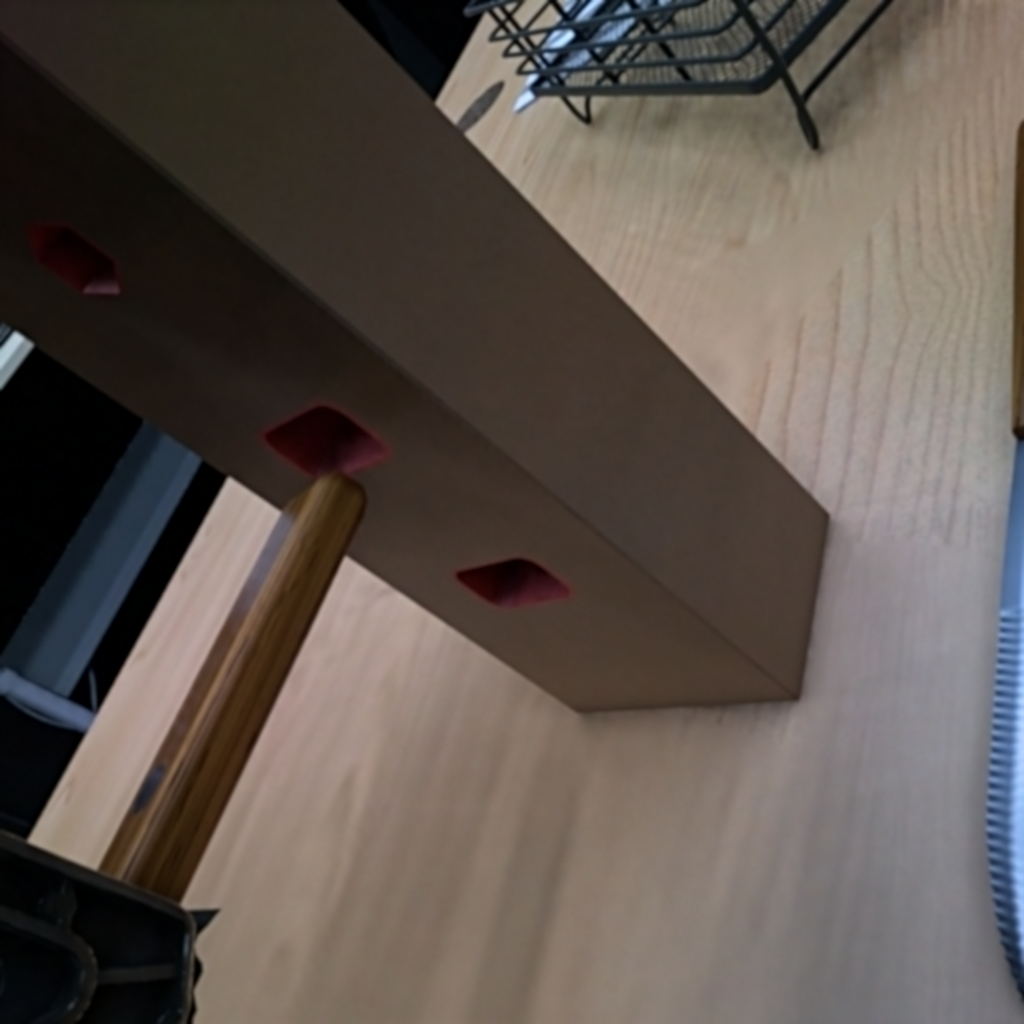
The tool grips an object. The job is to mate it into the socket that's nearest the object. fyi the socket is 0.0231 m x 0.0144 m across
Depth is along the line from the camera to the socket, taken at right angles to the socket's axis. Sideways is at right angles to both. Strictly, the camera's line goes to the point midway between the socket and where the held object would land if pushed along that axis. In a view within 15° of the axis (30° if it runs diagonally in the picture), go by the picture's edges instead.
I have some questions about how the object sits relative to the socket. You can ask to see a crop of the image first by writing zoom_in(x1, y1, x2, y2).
zoom_in(50, 200, 610, 760)
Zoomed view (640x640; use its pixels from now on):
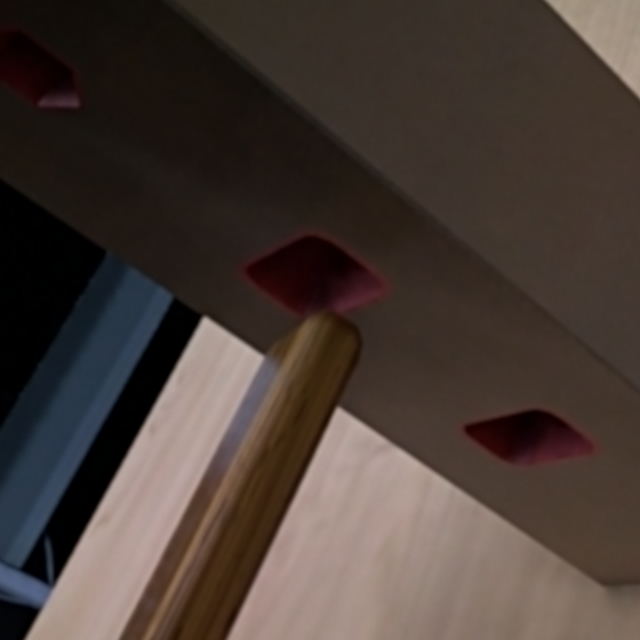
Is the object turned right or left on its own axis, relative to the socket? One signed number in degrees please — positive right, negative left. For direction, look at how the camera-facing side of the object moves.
-7
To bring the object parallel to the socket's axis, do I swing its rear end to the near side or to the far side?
far side
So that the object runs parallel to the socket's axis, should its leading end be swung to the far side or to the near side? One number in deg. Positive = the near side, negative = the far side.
4
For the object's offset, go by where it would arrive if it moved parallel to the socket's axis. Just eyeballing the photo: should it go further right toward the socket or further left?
It should go further left.
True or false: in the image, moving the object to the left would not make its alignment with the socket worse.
True
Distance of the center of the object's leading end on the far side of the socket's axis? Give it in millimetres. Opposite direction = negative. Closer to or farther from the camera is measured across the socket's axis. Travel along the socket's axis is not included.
1.1
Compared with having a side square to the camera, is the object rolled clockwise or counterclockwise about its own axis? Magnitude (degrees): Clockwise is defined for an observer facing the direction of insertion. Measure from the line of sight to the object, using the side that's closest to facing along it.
clockwise, 15°
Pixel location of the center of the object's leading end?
[324, 330]
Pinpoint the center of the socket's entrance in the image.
[313, 280]
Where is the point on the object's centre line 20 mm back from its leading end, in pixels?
[268, 442]
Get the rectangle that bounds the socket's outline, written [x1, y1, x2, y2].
[236, 229, 394, 323]
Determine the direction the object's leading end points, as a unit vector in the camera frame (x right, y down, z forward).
[0.28, -0.78, 0.56]
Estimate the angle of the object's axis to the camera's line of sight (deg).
59°
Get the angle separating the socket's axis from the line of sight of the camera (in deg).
61°
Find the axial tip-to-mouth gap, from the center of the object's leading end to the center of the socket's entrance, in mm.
6.1 mm
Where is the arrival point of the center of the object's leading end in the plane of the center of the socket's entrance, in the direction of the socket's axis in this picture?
[340, 297]
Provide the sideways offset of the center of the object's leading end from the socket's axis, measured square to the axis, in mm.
4.8 mm
